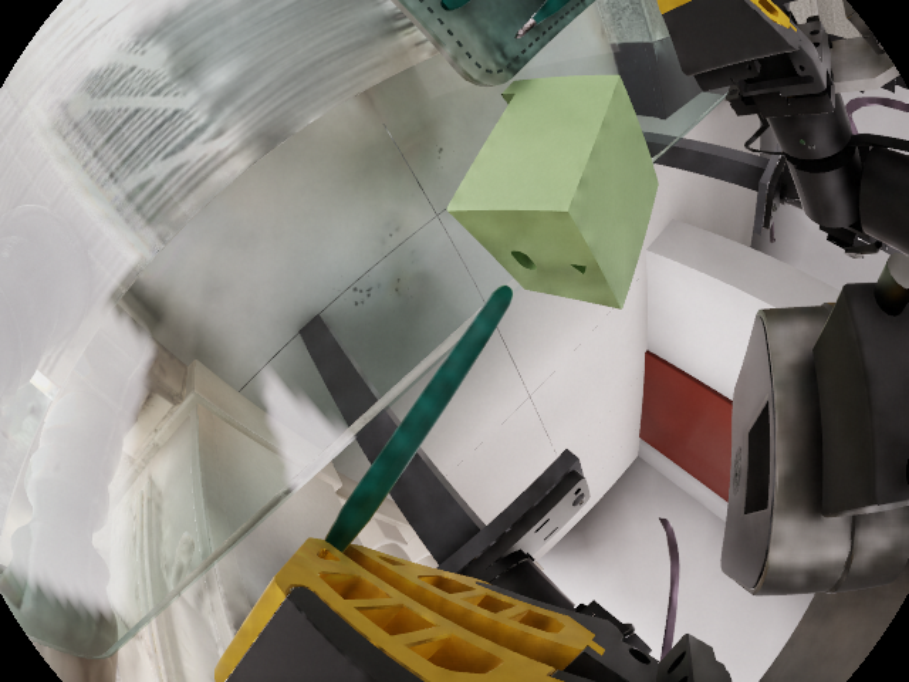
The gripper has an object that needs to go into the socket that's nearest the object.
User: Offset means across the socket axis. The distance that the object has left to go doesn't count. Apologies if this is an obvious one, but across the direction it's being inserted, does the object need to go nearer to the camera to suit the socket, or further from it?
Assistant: nearer
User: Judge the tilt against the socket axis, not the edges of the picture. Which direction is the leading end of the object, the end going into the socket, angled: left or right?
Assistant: right
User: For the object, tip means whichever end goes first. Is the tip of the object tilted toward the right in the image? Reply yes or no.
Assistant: yes
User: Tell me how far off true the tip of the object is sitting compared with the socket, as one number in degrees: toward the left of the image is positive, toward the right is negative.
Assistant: -8°
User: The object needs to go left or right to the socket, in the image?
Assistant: Right
